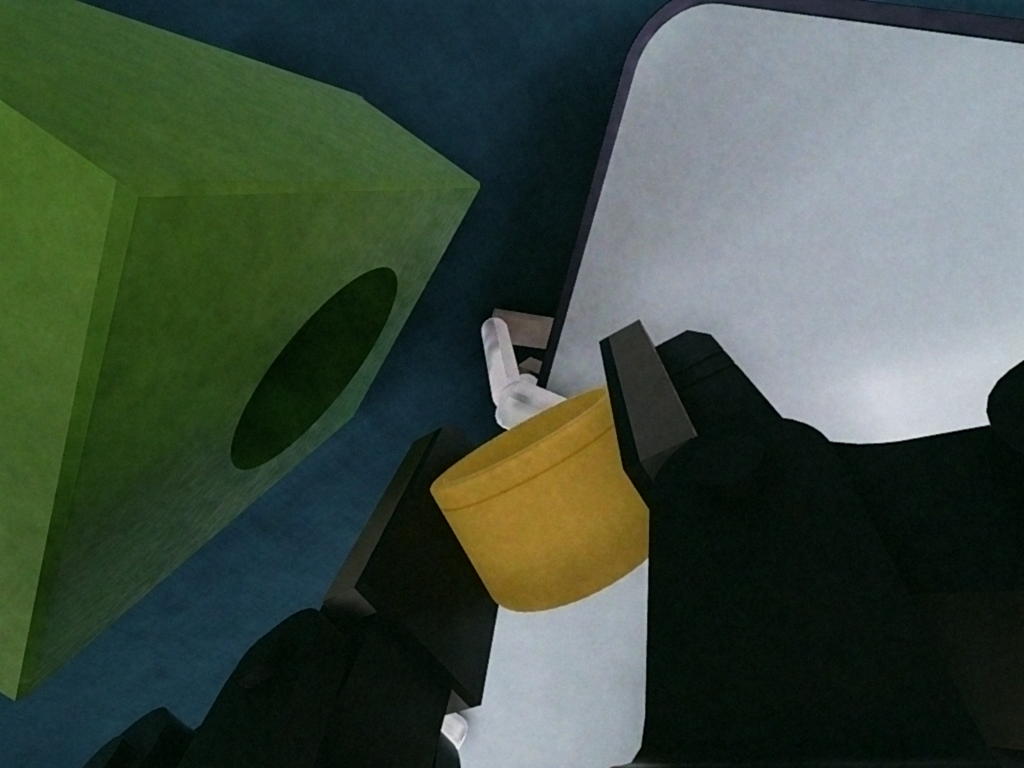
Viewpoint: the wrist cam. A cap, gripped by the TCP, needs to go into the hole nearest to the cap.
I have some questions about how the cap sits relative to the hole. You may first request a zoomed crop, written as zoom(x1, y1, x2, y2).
zoom(140, 60, 720, 640)
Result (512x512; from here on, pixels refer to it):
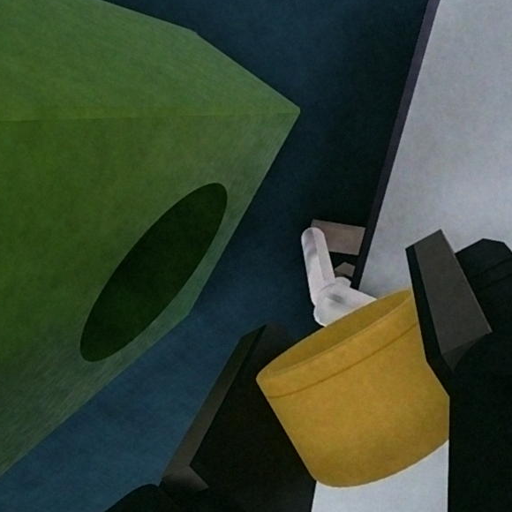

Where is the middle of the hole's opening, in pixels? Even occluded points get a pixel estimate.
(163, 272)

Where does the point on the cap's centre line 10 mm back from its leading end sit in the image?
(368, 382)

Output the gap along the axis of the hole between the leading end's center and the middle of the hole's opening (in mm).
28.3

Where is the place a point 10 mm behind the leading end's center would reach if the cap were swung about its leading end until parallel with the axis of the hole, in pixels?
(389, 363)

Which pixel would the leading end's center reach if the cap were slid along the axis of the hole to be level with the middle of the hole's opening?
(194, 229)

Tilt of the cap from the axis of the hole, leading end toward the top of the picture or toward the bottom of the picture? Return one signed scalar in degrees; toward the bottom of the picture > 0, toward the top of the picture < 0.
-26

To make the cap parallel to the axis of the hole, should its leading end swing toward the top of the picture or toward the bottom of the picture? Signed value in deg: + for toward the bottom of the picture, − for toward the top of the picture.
26
